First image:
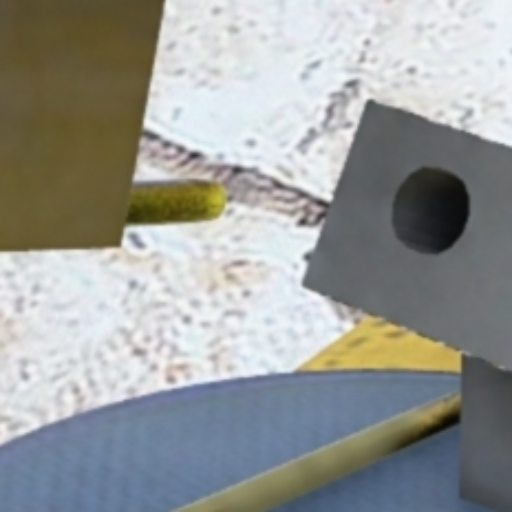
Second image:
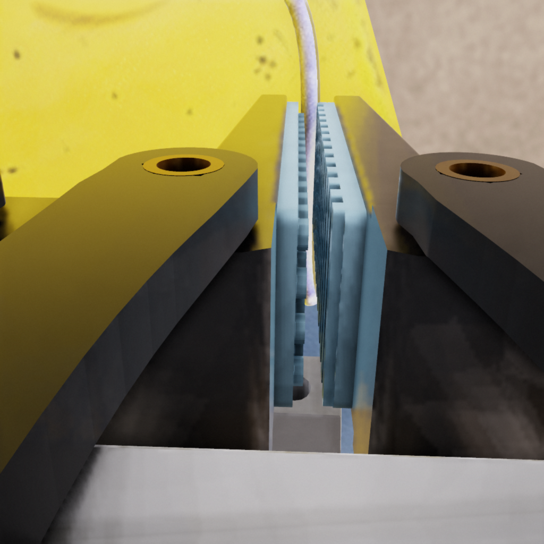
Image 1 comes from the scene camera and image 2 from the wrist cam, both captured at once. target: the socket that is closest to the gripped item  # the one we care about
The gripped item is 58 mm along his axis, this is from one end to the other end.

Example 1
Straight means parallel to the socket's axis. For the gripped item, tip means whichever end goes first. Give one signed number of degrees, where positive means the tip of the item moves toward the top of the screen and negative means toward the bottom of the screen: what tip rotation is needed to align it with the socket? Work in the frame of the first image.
-12
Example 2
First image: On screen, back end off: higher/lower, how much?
Lower, 12°
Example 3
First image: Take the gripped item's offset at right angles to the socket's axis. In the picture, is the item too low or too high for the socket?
It's too low in the picture.
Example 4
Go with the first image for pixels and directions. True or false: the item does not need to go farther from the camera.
True
